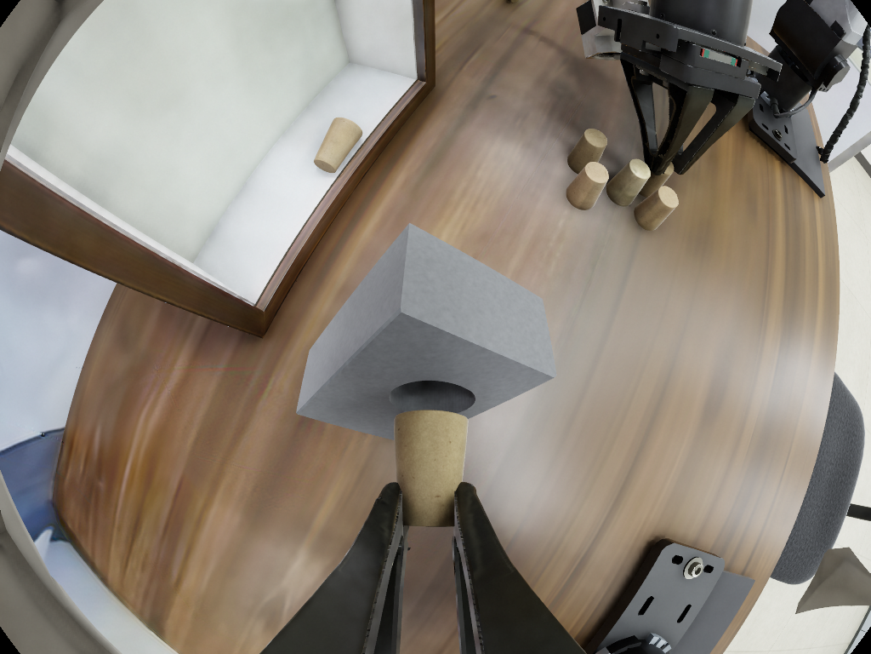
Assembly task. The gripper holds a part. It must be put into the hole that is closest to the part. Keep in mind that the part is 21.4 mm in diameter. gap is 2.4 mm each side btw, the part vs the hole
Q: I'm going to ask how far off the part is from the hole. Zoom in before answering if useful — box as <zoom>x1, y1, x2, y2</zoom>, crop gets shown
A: <zoom>280, 340, 530, 590</zoom>
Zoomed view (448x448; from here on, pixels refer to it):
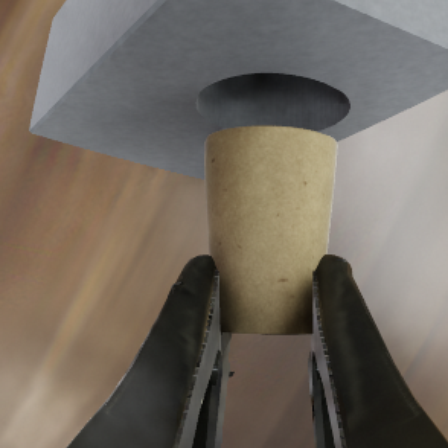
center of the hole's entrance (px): (272, 108)
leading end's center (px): (270, 143)
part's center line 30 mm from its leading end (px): (266, 330)
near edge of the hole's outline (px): (273, 72)
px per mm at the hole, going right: 5.9
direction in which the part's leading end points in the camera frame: [0.02, -0.87, 0.49]
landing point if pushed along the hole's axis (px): (271, 100)
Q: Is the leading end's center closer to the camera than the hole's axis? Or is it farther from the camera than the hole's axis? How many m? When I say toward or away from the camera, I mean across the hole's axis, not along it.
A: closer, 0.003 m
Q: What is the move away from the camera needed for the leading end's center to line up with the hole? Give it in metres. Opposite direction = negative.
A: 0.003
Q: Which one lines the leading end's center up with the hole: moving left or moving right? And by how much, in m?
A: 0.000 m
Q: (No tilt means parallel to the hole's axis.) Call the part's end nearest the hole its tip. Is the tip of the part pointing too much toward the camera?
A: Yes
